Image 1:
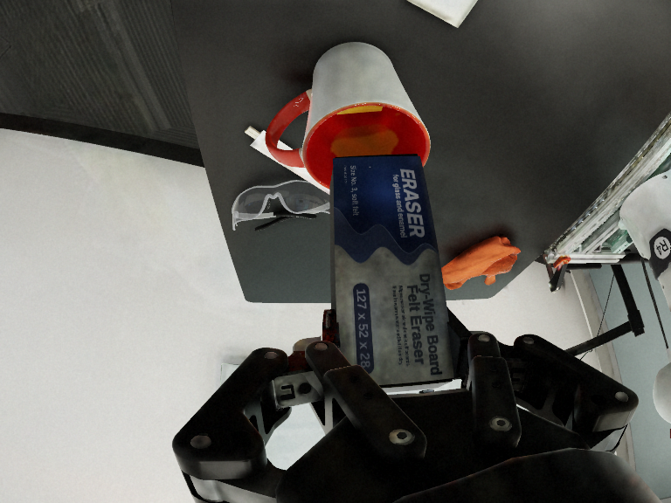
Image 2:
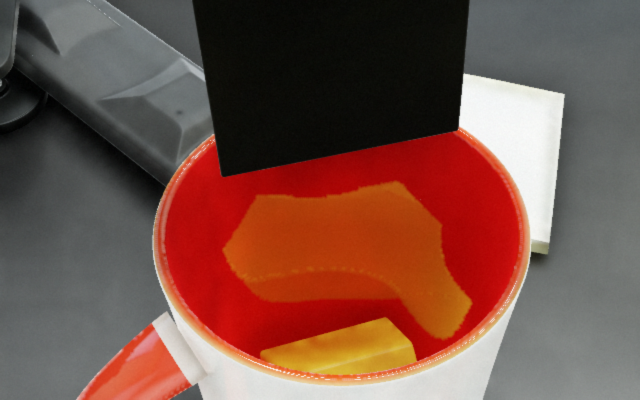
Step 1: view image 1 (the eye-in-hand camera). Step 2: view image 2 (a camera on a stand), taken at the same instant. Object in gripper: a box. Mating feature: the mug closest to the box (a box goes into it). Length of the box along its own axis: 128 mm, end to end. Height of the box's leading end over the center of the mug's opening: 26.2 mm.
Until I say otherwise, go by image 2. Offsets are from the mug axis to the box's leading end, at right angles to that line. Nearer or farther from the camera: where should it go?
nearer

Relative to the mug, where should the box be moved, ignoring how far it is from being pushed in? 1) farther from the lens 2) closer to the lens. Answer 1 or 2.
2

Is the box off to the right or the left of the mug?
It's off to the left.

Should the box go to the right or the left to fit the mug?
It should go to the right.

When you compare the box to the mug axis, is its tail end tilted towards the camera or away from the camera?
towards

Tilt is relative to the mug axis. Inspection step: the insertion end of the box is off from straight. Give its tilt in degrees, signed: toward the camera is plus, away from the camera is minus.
-2°

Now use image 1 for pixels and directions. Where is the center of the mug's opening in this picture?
(367, 155)

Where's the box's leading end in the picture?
(372, 170)

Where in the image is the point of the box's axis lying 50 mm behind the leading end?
(382, 240)

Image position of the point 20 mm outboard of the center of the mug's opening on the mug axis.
(370, 176)

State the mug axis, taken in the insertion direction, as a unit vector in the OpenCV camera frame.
[-0.05, -0.86, 0.51]

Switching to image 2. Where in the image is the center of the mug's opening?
(341, 223)

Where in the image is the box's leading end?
(326, 110)

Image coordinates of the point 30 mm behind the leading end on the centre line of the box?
(325, 10)

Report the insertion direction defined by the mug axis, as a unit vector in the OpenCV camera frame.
[0.02, 0.66, 0.75]

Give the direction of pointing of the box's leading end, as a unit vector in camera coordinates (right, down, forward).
[0.01, 0.63, 0.77]

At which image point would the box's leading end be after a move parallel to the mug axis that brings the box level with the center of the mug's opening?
(327, 187)

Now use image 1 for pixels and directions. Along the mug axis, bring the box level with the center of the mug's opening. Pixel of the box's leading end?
(367, 142)
